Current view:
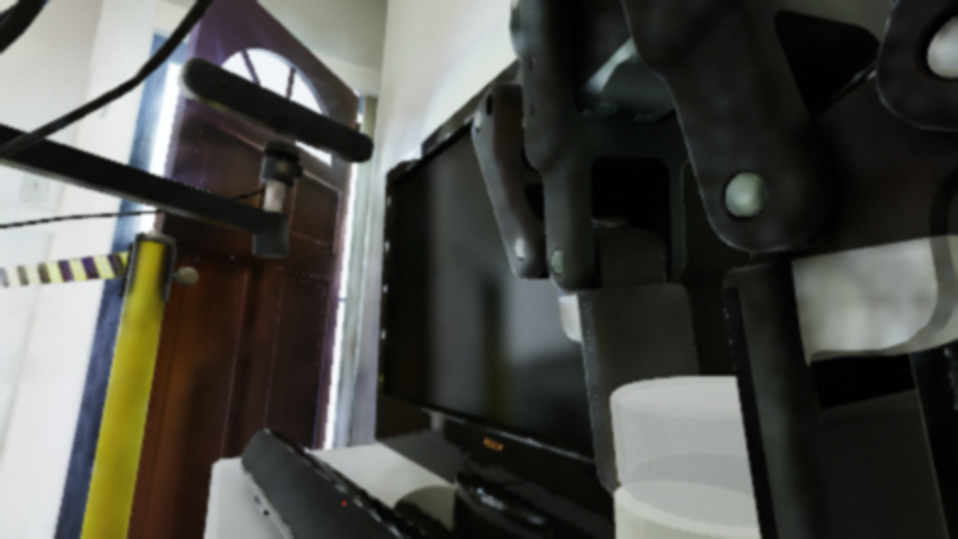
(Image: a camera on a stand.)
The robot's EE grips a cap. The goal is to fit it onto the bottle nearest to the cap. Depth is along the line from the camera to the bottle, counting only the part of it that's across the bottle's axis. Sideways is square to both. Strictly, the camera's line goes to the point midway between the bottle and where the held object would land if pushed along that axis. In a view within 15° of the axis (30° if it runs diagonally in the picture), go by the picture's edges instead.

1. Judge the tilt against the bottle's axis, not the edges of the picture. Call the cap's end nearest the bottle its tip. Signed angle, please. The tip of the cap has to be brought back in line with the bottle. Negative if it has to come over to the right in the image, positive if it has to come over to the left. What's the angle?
4°
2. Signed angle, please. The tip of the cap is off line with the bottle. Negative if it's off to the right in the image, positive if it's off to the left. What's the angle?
-4°
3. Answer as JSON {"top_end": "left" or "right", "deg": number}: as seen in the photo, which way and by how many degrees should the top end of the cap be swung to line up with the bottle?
{"top_end": "right", "deg": 4}
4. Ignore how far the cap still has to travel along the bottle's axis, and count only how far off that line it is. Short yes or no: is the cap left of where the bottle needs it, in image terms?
No
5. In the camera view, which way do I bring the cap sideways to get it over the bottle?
To the left
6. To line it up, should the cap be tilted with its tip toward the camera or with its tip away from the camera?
Tilt it 6° with its tip toward the camera.
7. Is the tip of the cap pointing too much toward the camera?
No
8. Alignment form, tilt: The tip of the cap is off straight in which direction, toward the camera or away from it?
The tip is off straight by 6° away from the camera.
